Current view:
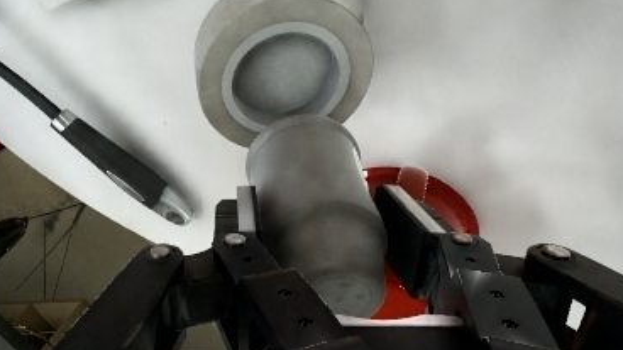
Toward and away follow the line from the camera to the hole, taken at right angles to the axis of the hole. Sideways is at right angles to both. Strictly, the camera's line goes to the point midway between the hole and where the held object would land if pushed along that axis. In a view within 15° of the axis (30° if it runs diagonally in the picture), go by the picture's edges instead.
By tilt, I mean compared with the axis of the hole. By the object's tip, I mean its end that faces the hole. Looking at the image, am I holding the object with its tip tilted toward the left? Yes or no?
No

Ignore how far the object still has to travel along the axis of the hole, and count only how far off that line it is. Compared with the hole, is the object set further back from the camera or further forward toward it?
Further back

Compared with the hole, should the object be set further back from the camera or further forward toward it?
Further forward

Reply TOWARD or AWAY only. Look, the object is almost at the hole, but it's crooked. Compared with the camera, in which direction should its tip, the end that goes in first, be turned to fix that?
TOWARD
